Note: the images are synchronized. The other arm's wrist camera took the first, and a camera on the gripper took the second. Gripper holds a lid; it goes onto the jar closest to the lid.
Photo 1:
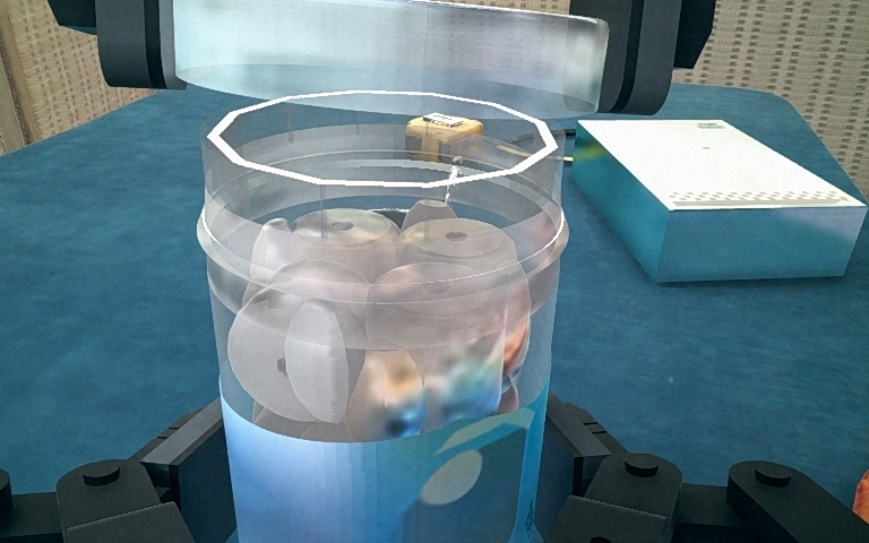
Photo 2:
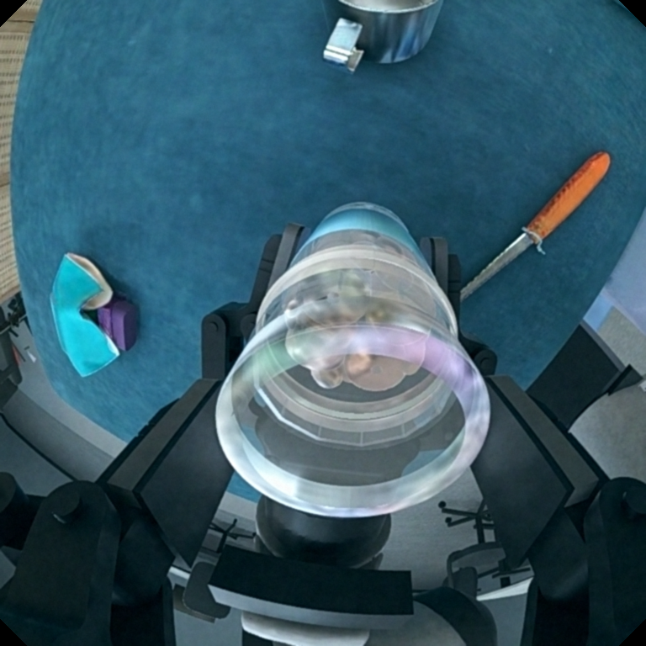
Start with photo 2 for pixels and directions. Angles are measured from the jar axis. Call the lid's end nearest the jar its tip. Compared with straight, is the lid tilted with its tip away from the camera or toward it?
It's tilted with its tip away from the camera.
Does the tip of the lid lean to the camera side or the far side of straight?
It leans to the far side, by 7°.
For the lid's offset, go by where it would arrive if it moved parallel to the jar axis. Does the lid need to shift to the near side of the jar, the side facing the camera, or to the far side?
near
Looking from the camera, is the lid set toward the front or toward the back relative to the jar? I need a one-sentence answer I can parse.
It is set toward the back.
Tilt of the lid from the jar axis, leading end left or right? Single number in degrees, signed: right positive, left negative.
-5
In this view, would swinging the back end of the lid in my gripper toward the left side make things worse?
No
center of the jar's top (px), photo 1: (390, 126)
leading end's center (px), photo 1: (391, 86)
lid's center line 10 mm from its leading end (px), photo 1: (396, 8)
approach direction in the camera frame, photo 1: [-0.02, 0.89, 0.45]
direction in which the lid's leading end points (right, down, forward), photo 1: [-0.09, 0.94, 0.33]
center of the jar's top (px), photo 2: (355, 384)
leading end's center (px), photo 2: (353, 415)
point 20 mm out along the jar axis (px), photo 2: (348, 456)
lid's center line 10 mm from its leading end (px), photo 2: (354, 448)
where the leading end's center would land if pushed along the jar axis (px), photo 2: (355, 394)
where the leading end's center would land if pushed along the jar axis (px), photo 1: (392, 133)
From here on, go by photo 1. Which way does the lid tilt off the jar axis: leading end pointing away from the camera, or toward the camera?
toward
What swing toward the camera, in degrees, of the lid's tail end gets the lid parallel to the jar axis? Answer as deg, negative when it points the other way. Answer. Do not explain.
+7
